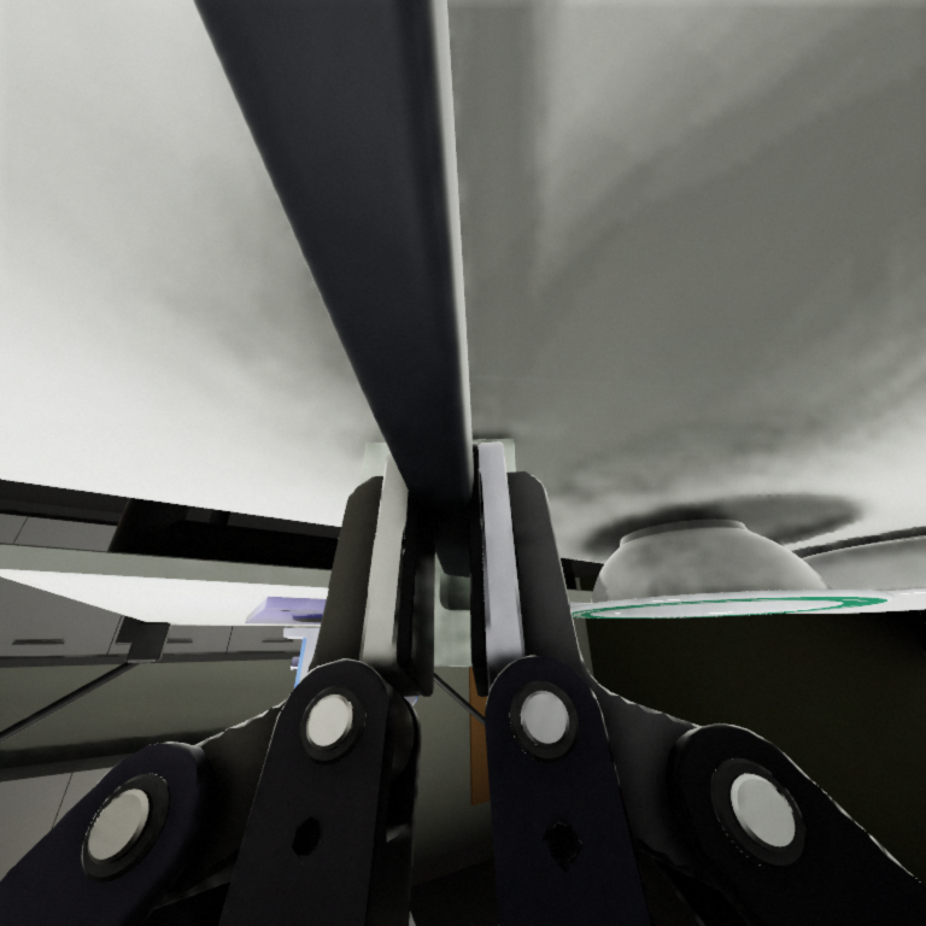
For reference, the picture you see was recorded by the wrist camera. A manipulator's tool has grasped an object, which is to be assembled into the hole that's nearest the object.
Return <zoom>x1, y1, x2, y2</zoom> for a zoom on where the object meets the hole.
<zoom>390, 490, 540, 640</zoom>
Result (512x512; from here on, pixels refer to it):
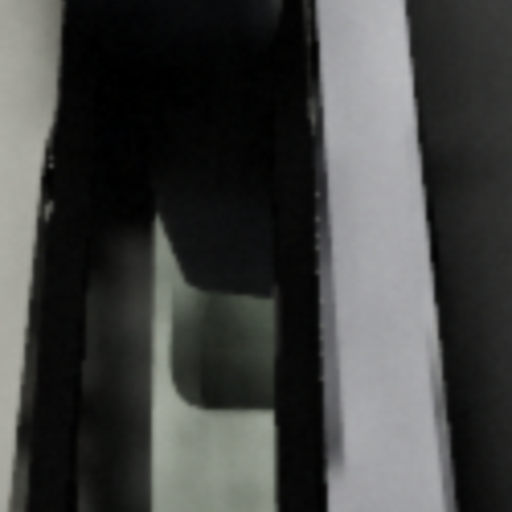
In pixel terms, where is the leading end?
[242, 243]
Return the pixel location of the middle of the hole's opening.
[251, 328]
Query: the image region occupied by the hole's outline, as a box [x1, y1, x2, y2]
[169, 248, 333, 411]
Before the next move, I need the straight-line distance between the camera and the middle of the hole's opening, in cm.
11.0 cm
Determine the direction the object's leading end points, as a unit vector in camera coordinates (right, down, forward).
[0.07, 0.53, 0.85]
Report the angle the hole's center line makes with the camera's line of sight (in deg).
9°
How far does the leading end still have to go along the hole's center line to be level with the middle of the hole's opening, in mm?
Unclear from nearly end-on: roughly 1 to 13 mm. A look from the side would help.
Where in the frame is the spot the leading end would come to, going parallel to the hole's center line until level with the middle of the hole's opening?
[253, 266]
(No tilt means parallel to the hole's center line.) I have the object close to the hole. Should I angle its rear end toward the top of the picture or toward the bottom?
Bottom
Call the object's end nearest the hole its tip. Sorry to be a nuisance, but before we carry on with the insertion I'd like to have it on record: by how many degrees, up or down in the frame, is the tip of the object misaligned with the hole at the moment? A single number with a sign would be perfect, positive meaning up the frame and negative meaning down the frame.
-5°
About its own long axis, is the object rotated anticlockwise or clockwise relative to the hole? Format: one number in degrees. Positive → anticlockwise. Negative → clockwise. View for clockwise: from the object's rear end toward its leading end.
-5
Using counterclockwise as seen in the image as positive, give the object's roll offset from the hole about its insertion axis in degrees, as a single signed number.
-5
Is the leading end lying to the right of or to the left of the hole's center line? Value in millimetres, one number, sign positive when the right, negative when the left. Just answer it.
0.2
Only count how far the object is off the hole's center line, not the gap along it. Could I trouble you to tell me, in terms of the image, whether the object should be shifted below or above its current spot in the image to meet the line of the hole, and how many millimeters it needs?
Below, 5.0 mm
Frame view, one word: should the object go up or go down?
down
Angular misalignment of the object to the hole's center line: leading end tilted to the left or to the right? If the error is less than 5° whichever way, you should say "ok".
ok
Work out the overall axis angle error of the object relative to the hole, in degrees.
6°
